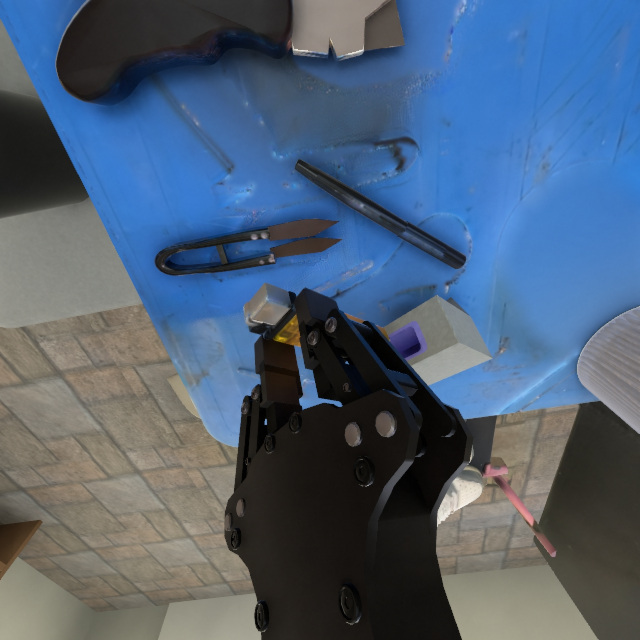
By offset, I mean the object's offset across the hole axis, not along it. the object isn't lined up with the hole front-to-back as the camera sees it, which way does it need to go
forward, toward the camera
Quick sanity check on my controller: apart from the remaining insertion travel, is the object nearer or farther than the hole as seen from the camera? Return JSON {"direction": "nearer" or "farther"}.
{"direction": "farther"}
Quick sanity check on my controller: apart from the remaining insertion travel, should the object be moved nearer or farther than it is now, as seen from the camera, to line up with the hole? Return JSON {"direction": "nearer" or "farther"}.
{"direction": "nearer"}
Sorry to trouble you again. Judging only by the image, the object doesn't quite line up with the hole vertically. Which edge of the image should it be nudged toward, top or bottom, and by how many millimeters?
Top, 2.7 mm
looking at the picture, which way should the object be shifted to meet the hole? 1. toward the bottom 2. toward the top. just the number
2
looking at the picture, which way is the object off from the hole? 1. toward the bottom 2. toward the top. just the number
1
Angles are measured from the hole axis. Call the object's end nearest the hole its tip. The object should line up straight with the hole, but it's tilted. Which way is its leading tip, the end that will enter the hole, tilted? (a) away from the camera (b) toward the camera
b
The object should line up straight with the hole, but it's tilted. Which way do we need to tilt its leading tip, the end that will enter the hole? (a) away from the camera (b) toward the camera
a
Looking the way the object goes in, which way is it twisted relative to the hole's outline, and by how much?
Counterclockwise, 6°
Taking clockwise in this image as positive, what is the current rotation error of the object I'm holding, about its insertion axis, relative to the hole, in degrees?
-6°
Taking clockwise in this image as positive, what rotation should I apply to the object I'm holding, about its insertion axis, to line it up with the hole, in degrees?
+6°
